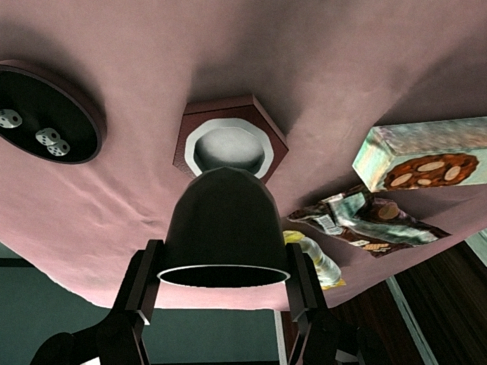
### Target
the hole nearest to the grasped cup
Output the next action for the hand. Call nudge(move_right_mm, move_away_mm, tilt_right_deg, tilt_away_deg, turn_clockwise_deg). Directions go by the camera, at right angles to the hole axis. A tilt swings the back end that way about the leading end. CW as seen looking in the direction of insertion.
nudge(0.0, -1.3, 0, -10, 0)
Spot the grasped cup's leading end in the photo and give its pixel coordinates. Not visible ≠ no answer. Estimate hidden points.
(228, 184)
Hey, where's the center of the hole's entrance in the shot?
(229, 158)
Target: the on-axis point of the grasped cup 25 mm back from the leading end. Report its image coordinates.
(227, 213)
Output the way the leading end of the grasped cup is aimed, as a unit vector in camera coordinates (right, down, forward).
[-0.01, -0.83, 0.56]
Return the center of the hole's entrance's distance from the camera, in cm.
18.2 cm
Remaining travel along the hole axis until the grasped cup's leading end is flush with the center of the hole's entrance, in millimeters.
31 mm
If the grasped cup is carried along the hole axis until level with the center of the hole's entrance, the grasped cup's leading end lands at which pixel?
(229, 159)
